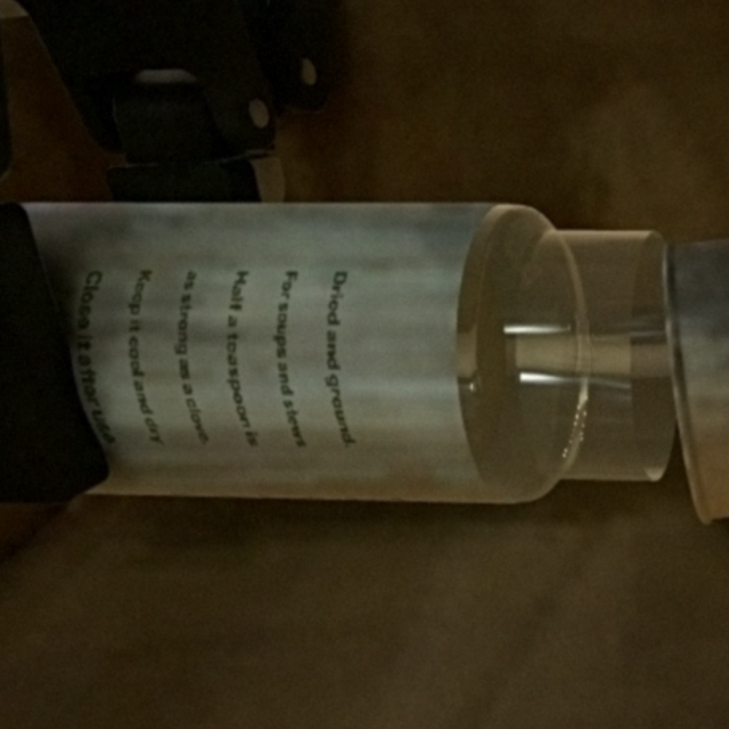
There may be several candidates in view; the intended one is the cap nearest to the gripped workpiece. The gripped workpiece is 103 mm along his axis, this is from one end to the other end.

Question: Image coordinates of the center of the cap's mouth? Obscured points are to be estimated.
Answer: (687, 384)

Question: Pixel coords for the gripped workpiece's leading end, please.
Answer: (658, 357)

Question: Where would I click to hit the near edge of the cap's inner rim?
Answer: (675, 388)

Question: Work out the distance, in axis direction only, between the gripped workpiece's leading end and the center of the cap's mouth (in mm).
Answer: 3.8

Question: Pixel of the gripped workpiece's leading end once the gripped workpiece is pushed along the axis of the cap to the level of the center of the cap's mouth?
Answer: (684, 354)

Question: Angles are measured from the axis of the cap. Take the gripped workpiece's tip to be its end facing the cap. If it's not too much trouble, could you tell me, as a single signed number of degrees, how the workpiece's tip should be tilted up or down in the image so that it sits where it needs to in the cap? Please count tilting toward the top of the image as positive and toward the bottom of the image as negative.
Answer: +7.8°

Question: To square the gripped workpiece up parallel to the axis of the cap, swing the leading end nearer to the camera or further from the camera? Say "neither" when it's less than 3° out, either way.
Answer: further

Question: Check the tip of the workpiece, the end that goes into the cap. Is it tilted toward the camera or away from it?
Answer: Toward the camera

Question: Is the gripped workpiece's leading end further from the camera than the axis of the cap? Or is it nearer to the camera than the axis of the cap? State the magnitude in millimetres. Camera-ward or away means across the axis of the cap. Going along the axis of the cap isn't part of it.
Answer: Unclear from this view: probably between 0.0 mm and 12.0 mm further. I'd look again from closer, or from another side.
